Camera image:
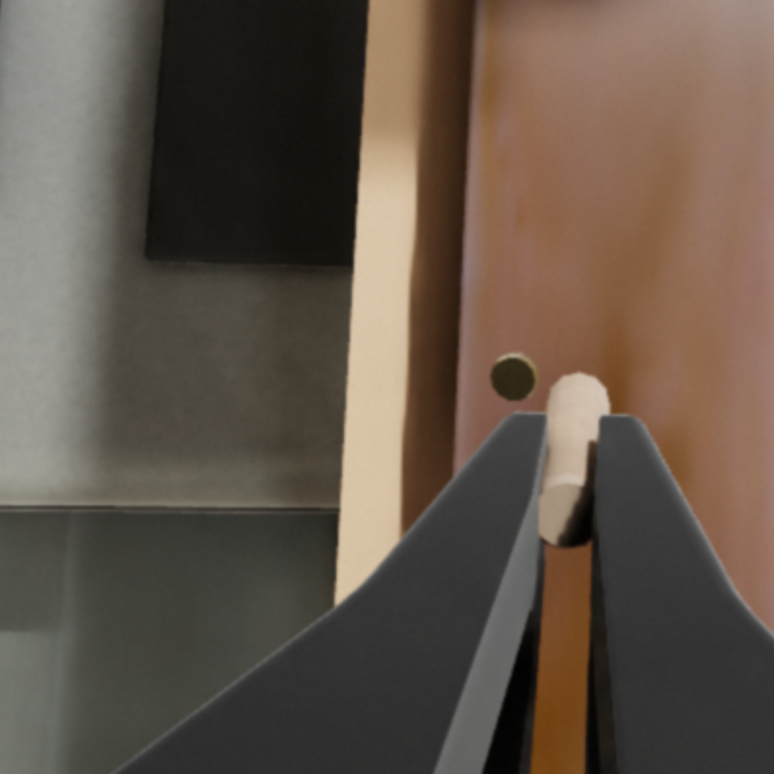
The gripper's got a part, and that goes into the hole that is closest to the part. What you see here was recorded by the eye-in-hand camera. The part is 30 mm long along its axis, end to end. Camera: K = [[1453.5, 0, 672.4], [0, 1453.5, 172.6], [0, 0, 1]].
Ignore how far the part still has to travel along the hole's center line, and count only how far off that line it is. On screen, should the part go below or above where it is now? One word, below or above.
above
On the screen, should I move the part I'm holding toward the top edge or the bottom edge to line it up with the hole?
top
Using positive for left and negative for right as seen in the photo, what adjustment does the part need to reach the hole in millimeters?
+4.8 mm
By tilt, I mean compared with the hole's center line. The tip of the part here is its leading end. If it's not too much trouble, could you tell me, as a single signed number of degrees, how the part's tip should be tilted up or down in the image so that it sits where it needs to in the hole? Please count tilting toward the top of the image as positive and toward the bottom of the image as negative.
-17°
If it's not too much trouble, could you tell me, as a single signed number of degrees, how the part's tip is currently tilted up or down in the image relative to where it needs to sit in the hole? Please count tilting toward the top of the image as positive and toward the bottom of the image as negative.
+17°
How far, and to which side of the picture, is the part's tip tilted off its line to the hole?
5° to the right
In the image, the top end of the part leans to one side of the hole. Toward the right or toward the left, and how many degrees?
Toward the left, 5°
